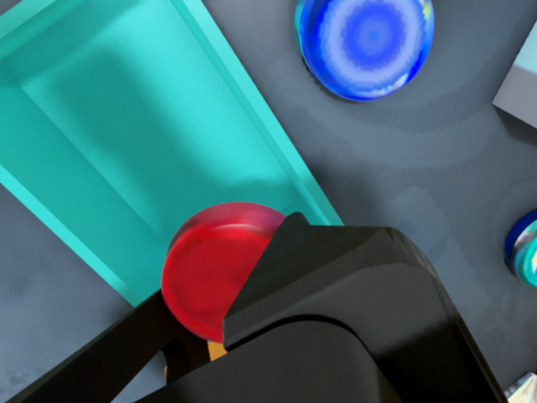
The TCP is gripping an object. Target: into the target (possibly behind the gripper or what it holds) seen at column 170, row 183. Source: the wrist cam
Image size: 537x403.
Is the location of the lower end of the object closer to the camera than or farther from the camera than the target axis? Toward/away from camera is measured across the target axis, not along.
farther
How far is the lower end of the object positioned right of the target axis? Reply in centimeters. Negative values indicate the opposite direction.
+1.46
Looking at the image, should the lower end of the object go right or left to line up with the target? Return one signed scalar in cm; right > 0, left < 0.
-1.46
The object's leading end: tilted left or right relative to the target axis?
right
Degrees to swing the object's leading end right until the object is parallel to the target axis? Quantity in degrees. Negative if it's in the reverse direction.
-7.2
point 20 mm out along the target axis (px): (171,217)
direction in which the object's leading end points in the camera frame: [-0.10, -0.49, 0.87]
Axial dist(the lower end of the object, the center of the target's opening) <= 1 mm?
no
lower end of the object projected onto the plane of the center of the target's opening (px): (227,211)
